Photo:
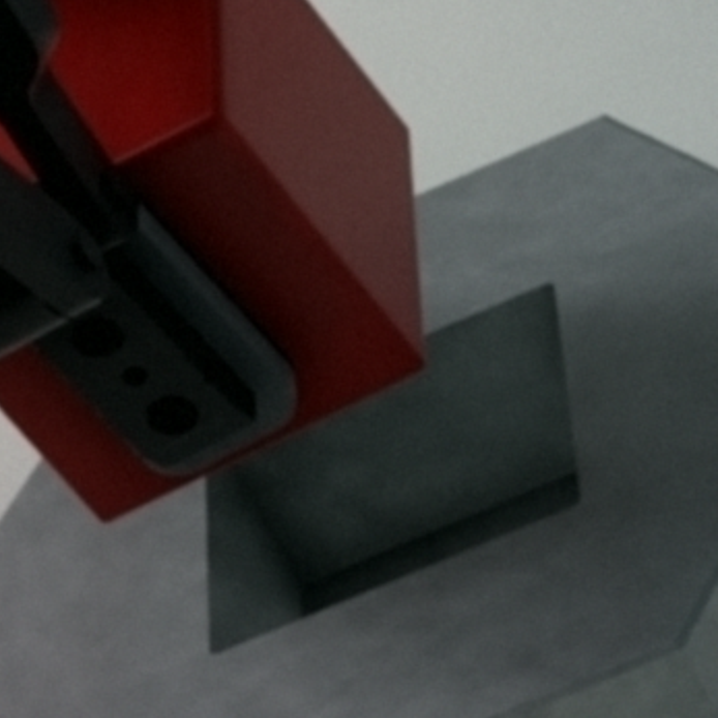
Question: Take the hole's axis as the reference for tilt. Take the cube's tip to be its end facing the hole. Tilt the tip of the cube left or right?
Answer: Left

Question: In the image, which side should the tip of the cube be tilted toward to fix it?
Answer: Left

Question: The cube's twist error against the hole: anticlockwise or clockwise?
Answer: The twist error is clockwise.

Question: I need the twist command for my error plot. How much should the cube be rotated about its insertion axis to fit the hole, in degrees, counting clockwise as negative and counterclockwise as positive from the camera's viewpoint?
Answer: 4°

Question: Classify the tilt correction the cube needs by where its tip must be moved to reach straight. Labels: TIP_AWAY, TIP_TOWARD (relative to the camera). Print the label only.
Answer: TIP_TOWARD

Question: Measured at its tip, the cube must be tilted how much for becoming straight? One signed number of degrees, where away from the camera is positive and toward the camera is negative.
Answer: -5°

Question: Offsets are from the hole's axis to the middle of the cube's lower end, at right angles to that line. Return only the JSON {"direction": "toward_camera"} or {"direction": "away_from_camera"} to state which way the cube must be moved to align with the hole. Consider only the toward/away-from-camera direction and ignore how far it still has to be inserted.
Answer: {"direction": "toward_camera"}

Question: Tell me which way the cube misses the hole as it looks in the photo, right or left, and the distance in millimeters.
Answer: Left, 5.0 millimeters

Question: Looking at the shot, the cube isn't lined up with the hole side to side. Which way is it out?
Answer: Left

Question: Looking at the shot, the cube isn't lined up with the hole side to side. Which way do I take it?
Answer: Right
